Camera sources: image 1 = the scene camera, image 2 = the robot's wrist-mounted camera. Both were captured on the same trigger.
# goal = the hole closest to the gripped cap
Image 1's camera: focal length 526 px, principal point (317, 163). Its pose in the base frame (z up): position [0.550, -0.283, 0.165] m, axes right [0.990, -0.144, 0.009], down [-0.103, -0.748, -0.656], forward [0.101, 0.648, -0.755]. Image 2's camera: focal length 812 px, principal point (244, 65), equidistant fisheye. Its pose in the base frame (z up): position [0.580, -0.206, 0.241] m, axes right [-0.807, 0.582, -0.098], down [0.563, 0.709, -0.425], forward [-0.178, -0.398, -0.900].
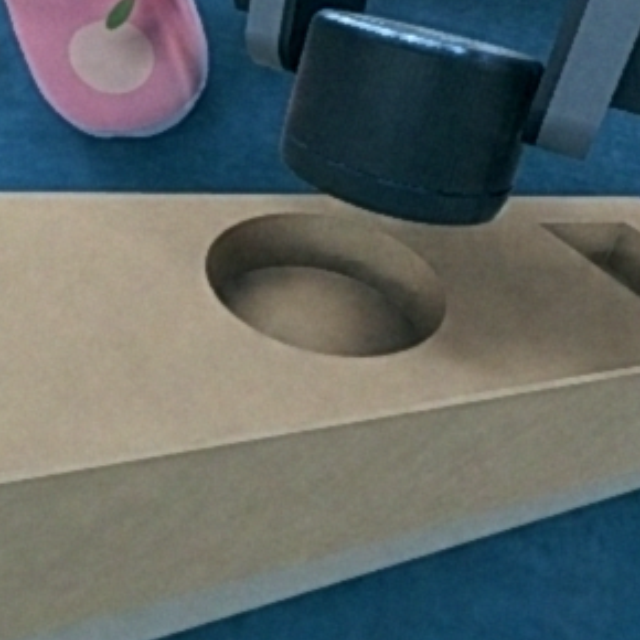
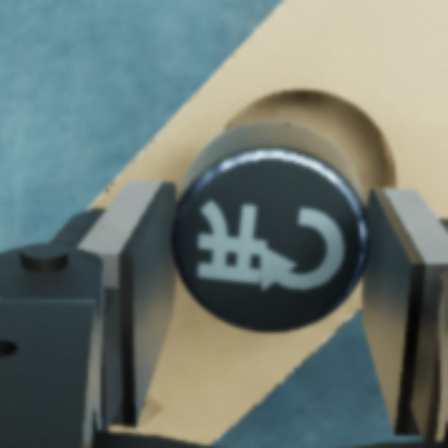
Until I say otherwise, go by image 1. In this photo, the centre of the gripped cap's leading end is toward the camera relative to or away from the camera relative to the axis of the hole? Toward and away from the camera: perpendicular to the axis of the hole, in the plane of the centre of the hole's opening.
toward

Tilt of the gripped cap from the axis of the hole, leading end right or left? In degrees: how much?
left, 1°

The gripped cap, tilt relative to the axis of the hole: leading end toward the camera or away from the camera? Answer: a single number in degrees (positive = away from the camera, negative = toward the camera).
-3

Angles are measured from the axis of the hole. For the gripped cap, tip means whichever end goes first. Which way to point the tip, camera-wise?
Away from the camera.

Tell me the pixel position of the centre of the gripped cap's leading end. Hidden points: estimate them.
(389, 173)

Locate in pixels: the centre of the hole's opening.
(327, 270)

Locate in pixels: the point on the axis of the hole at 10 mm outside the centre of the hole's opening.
(339, 212)

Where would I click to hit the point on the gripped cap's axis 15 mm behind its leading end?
(419, 64)

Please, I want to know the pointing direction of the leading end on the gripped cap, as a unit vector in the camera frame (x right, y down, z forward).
[-0.21, 0.92, 0.32]

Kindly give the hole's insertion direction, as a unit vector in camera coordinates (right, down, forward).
[-0.18, 0.92, 0.36]

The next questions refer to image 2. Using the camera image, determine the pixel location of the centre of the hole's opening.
(301, 185)

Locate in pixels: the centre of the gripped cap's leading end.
(271, 209)

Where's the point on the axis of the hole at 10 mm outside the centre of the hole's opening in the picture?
(303, 196)

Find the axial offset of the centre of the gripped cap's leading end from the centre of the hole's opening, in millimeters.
18.0 mm

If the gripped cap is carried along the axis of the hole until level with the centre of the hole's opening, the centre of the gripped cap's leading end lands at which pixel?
(270, 186)

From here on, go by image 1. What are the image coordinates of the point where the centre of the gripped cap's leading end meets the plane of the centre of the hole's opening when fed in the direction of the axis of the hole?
(362, 284)

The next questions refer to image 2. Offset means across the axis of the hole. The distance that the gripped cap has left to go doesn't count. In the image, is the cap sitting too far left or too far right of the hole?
Left

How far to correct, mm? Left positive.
-5.7 mm
